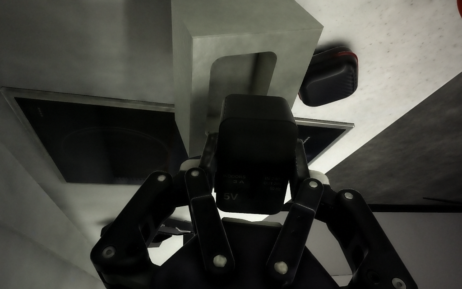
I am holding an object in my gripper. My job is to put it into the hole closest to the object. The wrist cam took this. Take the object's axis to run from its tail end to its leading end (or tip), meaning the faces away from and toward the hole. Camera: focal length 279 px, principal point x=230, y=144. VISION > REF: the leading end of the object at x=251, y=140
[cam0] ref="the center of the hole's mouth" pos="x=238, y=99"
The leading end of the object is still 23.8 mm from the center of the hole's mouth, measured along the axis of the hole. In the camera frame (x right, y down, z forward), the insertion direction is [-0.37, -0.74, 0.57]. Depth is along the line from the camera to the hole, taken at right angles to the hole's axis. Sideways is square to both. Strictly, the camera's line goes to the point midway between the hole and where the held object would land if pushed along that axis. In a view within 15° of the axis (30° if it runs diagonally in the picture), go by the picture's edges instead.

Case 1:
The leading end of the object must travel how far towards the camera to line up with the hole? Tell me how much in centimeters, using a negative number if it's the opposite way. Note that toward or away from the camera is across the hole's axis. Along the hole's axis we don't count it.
+2.2

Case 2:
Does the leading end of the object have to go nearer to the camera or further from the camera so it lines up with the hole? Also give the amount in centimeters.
2.2 cm nearer

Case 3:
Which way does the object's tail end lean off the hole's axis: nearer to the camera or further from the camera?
Nearer

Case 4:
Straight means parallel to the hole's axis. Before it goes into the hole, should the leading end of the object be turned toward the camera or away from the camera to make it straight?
toward

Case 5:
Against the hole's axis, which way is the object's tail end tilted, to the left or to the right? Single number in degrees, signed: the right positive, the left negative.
-11.6

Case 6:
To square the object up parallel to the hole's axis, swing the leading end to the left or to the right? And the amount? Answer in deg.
11.6° left

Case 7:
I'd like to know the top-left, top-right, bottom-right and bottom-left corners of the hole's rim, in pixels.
x=211, y=57, x=279, y=50, x=257, y=128, x=204, y=139

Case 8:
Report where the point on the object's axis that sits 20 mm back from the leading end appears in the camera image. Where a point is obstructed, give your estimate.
x=252, y=155

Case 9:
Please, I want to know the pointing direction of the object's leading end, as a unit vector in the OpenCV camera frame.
[0.03, -0.51, 0.86]

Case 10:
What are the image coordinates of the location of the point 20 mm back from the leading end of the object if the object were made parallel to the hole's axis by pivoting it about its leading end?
x=262, y=160

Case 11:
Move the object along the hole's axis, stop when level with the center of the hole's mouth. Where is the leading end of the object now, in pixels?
x=239, y=119

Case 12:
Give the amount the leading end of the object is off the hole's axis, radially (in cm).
2.4
